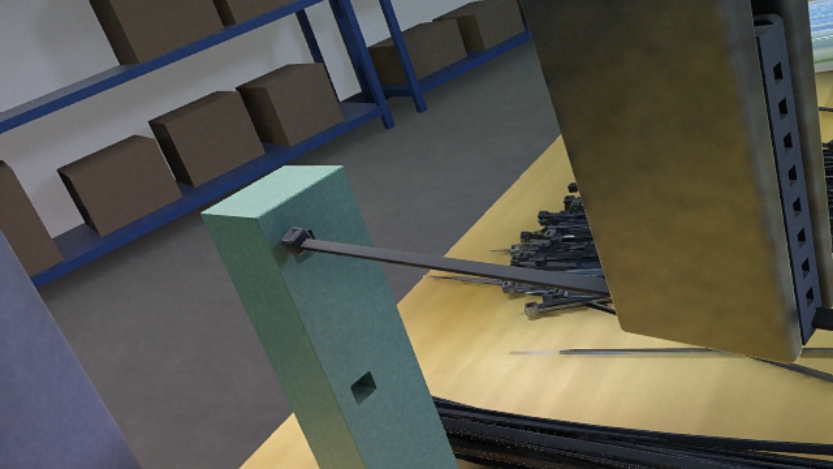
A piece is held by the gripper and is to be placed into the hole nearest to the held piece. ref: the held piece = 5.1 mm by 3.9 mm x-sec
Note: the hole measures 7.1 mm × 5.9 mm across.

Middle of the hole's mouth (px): [304, 246]
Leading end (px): [289, 239]
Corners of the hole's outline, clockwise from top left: [288, 243], [310, 228], [320, 250], [297, 265]
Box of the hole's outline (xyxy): [288, 228, 320, 265]
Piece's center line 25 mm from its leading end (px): [357, 249]
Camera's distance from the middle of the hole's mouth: 18.5 cm
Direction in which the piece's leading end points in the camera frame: [-0.67, -0.07, 0.74]
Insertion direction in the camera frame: [-0.68, -0.06, 0.73]
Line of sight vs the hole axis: 35°
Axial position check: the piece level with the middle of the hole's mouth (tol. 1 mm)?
Yes
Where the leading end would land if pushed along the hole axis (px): [288, 239]
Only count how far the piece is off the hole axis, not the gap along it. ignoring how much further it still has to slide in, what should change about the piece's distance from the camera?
make it farther
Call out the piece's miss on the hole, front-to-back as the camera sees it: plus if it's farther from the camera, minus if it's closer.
-5 mm
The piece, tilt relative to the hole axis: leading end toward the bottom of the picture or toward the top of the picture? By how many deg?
1° up
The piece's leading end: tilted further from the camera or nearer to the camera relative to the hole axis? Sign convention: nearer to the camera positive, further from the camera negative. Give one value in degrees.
-1
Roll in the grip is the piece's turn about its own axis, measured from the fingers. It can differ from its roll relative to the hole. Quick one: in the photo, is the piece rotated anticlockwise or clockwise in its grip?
It's rotated anticlockwise in its grip.
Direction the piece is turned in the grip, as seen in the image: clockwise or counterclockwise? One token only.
counterclockwise
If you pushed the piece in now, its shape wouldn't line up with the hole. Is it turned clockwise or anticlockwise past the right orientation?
It's turned anticlockwise past it.
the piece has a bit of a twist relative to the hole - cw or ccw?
ccw
